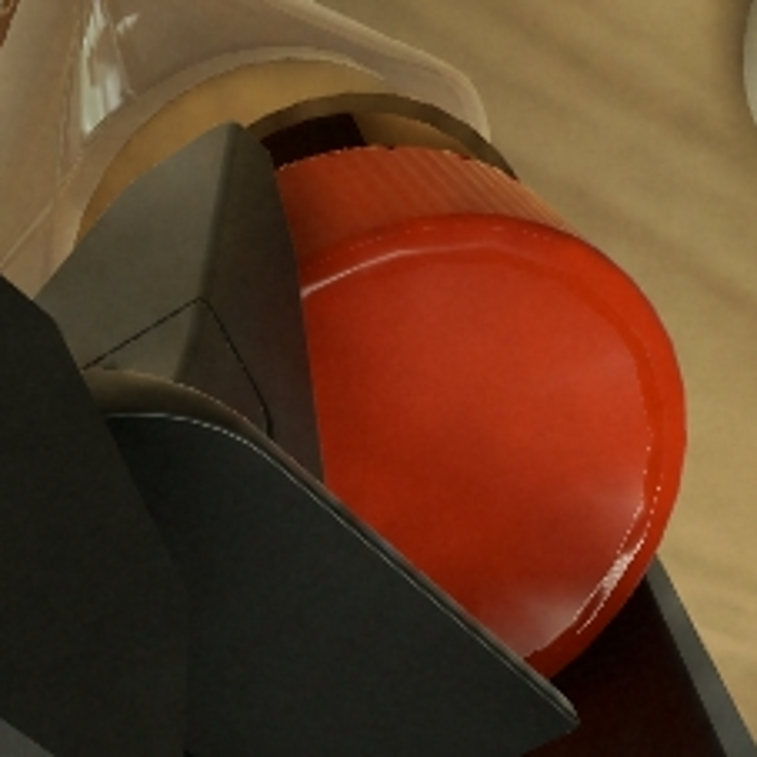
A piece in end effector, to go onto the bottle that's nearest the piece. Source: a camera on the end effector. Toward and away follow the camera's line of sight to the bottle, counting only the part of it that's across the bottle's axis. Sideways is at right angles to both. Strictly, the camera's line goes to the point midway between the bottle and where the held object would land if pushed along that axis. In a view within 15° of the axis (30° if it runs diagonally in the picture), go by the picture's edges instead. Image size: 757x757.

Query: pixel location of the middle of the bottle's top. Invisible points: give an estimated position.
x=344, y=322
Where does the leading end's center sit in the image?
x=349, y=413
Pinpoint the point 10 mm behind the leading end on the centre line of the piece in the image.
x=399, y=472
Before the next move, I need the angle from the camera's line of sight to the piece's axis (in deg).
35
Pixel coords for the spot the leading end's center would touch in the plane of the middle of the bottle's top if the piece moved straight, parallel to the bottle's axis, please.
x=327, y=396
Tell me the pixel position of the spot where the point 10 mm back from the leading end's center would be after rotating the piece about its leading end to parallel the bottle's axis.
x=410, y=461
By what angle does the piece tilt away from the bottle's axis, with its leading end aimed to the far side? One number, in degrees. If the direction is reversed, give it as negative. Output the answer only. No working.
1
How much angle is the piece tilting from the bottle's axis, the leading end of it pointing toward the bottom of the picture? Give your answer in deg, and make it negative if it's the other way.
-7
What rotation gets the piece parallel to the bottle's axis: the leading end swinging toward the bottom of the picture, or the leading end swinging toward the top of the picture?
Down
